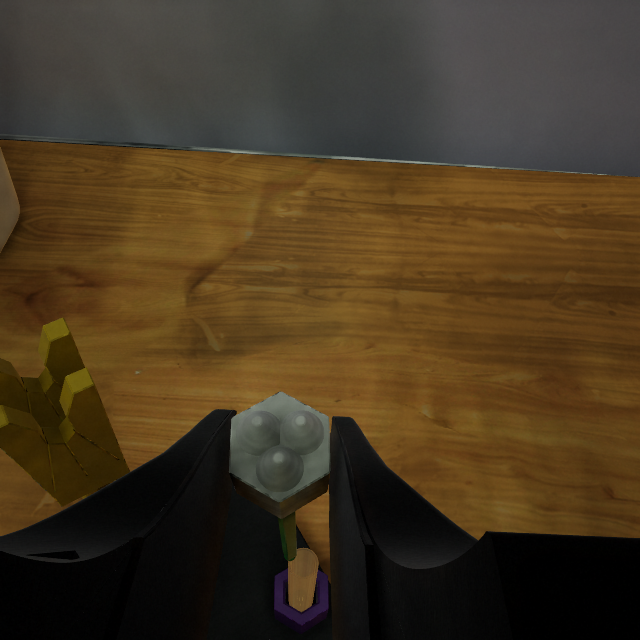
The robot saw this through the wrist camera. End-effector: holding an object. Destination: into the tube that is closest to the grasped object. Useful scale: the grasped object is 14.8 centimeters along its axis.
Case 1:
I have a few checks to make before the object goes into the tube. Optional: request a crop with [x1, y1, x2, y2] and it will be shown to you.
[250, 500, 350, 600]
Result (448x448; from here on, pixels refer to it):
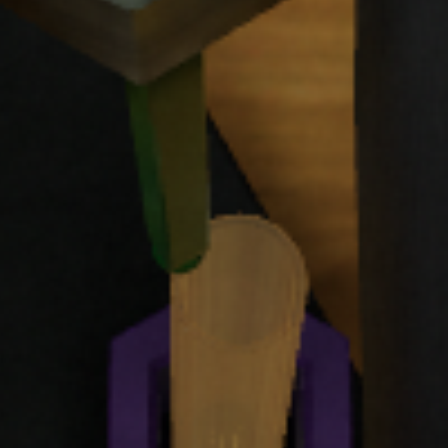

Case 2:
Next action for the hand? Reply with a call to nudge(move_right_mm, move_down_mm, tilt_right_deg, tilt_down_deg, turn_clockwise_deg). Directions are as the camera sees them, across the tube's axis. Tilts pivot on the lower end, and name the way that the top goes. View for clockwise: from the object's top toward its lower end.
nudge(5.4, -3.2, 1, -6, 0)

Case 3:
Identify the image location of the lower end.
x=179, y=249

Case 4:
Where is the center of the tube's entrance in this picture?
x=239, y=283

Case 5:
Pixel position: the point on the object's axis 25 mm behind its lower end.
x=175, y=200

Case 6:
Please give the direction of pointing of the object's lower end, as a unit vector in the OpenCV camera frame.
[-0.03, 0.47, 0.88]

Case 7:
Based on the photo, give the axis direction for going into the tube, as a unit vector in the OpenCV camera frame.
[-0.04, 0.56, 0.82]

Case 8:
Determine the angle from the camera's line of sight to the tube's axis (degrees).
14.1

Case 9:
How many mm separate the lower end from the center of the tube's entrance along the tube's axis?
Hard to tell when looking along the axis: about 0 to 27 mm. A look from the side would settle it.

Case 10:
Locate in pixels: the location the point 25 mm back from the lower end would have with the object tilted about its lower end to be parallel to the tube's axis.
x=180, y=163

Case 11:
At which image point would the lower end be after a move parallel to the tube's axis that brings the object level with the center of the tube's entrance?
x=179, y=318
